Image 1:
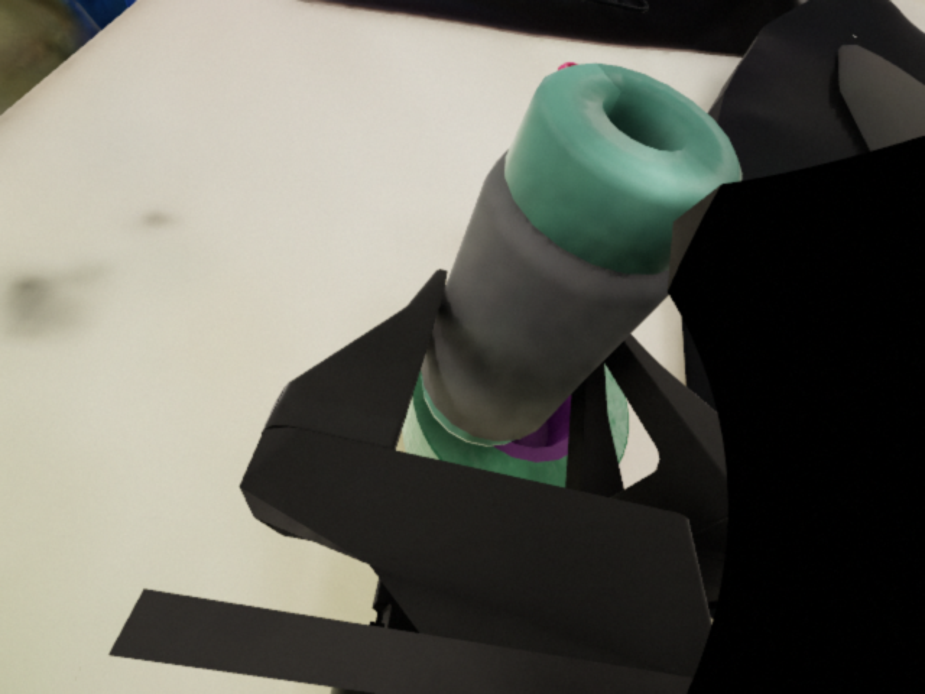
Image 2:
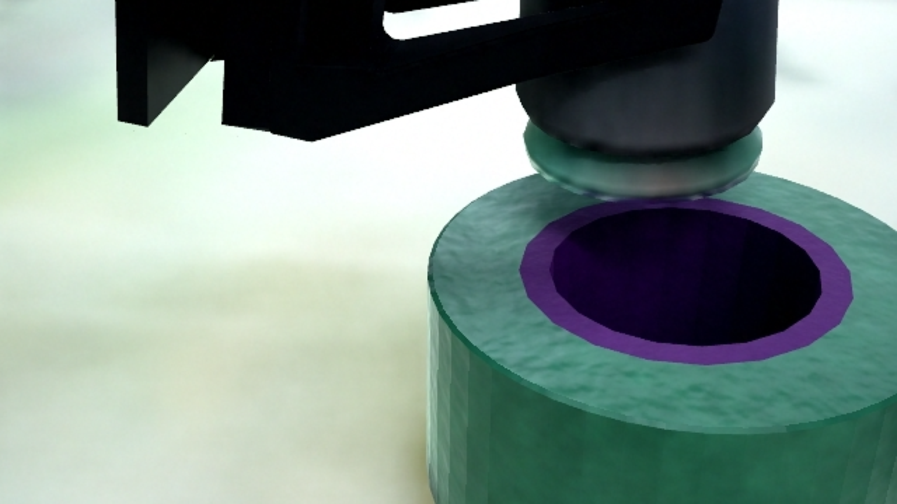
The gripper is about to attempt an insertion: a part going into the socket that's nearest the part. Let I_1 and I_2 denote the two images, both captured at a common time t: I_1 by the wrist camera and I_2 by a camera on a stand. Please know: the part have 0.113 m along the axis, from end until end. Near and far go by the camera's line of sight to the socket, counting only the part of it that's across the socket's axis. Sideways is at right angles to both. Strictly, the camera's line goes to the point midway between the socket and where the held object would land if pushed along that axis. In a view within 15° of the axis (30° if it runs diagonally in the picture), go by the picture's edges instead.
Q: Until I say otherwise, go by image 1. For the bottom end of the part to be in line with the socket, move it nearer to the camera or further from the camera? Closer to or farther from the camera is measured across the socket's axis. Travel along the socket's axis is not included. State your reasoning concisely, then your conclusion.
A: Image 1: lower end at (480, 386), socket at (525, 389)
Image 2: lower end at (641, 150), socket at (684, 270)
Let g be the gap along the axis, d the offset away from image 1's camera, and s the offset to the right in image 1
s ≈ -16.0 mm
In image 1 it looks -10.1 mm out along the axis: 0.54 g + 0.84 d + 0.07 s = -10.1
In image 2 it looks 24.1 mm out along the axis: 0.86 g - 0.21 d - 0.46 s = 24.1
Solving: g = 14.6 mm, d = -20.1 mm
Final answer: further
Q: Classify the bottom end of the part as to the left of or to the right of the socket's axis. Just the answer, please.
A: left
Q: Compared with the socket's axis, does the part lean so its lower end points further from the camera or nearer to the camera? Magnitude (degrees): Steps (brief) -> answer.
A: If it were straight, the part would be seen about 30° from end-on
It's seen about 29° from end-on
Its top leans 30 - 29 = 1° nearer to the camera, so its lower end points further from the camera
Final answer: 1° further
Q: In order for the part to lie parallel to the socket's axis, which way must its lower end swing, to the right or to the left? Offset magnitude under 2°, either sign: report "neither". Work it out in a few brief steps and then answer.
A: Lower end at (480, 386)
50 mm back along its center line: (522, 317)
If it were straight, that would be at (521, 315)
The difference has a component of 2.5 px to the right
At about 3.34 px/mm, that's 2.5 / 3.34 = 0.7 mm
Its top leans asin(0.7 / 50) = 1° that way, so its lower end points to the left
Final answer: neither
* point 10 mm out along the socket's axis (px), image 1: (532, 379)
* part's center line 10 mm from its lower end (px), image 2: (644, 106)
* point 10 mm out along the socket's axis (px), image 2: (690, 226)
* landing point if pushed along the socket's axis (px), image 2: (635, 210)
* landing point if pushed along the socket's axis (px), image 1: (472, 401)
